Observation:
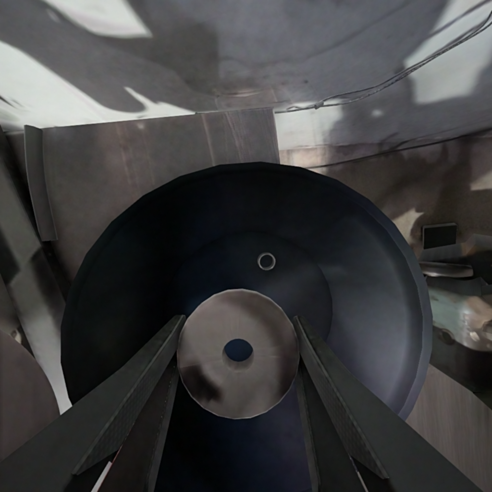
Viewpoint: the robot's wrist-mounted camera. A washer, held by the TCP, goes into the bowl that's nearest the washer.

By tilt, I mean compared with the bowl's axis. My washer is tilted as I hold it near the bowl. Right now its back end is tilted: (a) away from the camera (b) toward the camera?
b

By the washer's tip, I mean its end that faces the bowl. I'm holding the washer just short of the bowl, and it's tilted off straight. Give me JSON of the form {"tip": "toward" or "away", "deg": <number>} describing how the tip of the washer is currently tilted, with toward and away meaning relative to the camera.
{"tip": "away", "deg": 11.6}

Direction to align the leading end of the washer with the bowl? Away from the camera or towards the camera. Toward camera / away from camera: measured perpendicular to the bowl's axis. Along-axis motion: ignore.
Away

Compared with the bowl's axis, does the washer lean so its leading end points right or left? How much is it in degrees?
Right, 2.0 degrees

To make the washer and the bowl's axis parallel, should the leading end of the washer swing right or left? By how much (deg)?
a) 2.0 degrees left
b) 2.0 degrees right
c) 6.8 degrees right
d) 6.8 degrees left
a

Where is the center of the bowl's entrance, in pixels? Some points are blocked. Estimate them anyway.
(258, 355)

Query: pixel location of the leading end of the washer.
(238, 346)

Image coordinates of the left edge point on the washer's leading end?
(182, 353)

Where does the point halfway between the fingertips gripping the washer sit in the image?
(239, 323)

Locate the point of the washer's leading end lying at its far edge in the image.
(245, 406)

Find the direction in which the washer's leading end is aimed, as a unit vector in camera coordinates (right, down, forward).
[0.00, 0.09, 1.00]

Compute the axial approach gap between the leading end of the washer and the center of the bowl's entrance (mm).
6.6 mm

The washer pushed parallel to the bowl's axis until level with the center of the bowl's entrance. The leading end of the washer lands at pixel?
(238, 338)

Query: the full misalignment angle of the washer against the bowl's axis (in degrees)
11.8 degrees
